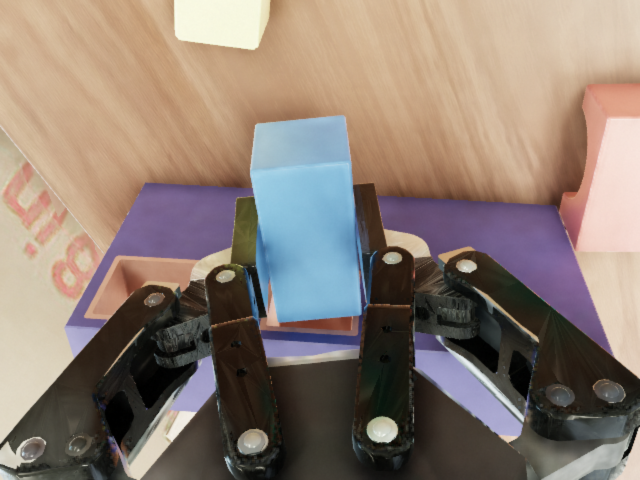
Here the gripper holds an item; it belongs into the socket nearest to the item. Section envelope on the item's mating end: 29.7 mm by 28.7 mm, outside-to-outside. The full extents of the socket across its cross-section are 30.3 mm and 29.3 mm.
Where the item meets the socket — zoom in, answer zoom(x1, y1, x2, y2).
zoom(170, 110, 430, 370)
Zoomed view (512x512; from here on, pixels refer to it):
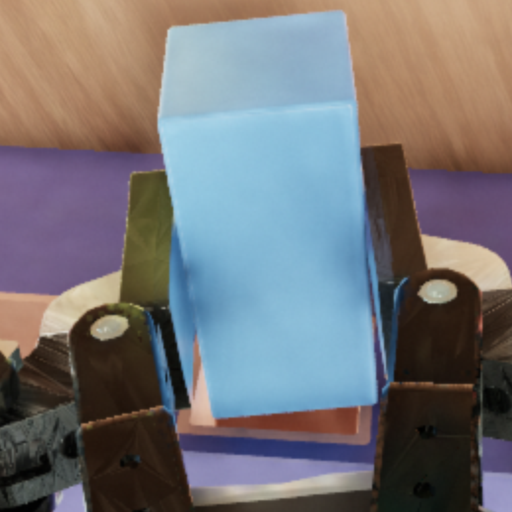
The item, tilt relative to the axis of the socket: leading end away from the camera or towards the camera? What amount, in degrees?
0°
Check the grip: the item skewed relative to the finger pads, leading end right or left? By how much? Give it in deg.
0°
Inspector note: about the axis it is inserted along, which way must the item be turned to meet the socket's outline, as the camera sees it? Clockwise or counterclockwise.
clockwise
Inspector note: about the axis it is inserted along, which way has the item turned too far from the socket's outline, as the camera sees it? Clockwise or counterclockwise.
counterclockwise
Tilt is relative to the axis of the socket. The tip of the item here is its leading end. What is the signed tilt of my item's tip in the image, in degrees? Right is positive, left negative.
6°
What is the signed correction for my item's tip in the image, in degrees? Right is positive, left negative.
-6°
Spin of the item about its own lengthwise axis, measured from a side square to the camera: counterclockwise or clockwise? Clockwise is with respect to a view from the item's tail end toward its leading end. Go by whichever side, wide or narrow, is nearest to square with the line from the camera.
Clockwise
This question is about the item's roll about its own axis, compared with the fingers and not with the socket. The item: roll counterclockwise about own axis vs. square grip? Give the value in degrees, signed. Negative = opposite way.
-1
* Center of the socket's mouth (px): (280, 370)
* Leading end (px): (292, 356)
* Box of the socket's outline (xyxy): [188, 312, 364, 435]
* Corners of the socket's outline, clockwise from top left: (211, 312), (364, 322), (357, 435), (188, 424)
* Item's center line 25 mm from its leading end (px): (278, 246)
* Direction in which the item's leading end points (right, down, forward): [0.09, 0.79, 0.61]
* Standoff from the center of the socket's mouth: 3.5 mm
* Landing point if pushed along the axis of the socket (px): (292, 370)
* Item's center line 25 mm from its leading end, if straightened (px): (294, 245)
